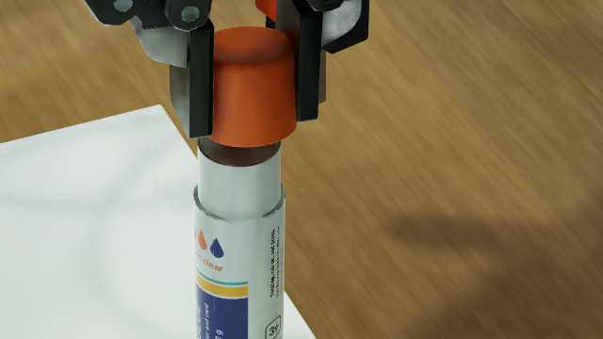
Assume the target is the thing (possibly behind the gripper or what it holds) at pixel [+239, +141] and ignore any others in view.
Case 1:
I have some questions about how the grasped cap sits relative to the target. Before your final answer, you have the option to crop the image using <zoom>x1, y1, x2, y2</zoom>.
<zoom>190, 10, 370, 190</zoom>
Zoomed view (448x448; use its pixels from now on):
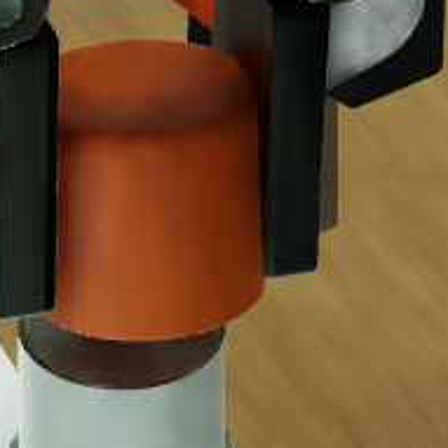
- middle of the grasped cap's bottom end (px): (145, 285)
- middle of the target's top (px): (121, 326)
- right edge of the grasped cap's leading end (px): (265, 282)
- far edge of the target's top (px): (121, 264)
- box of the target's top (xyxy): [18, 265, 224, 389]
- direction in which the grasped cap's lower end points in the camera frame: [0.02, 0.88, 0.48]
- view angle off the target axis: 53 degrees
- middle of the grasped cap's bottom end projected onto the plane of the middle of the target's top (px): (145, 332)
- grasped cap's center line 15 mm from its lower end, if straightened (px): (145, 178)
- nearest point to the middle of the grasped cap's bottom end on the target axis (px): (121, 280)
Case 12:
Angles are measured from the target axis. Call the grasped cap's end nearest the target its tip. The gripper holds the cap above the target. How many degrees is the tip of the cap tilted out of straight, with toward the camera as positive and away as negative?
+9°
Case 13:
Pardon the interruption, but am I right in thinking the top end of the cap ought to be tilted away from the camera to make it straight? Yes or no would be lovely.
No
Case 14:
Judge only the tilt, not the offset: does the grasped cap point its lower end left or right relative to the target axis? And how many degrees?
right, 2 degrees
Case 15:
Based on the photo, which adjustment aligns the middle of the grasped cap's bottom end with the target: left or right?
left
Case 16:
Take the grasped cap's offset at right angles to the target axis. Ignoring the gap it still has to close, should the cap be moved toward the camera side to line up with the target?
No
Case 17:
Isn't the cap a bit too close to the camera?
Yes
